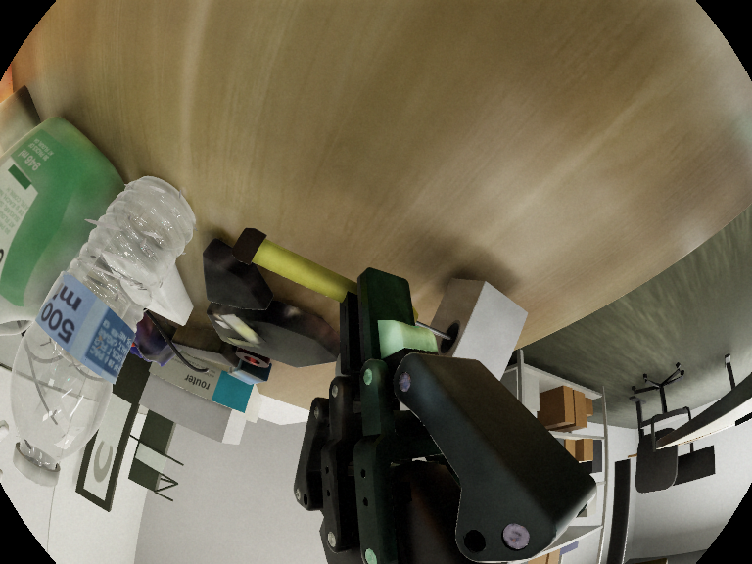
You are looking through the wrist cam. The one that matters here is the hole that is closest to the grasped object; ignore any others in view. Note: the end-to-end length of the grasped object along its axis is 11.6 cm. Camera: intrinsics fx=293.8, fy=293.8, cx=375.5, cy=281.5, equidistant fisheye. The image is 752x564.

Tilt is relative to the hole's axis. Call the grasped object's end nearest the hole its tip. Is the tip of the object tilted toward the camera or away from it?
away
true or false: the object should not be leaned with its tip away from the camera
true
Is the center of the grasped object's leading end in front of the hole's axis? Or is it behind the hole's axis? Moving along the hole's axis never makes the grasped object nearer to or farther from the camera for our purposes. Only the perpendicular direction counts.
In front
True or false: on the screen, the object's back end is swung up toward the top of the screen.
False
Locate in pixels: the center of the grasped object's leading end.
(452, 339)
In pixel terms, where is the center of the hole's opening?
(449, 338)
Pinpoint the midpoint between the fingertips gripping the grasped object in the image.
(373, 286)
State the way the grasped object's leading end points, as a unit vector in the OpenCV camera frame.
[0.82, 0.41, 0.41]
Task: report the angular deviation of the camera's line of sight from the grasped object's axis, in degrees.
47.7
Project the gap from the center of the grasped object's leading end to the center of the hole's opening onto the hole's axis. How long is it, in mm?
0.1 mm
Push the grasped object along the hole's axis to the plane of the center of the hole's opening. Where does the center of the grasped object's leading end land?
(452, 339)
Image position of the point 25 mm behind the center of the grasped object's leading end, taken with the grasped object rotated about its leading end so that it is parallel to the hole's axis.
(417, 321)
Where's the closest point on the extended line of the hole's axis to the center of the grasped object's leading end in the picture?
(449, 338)
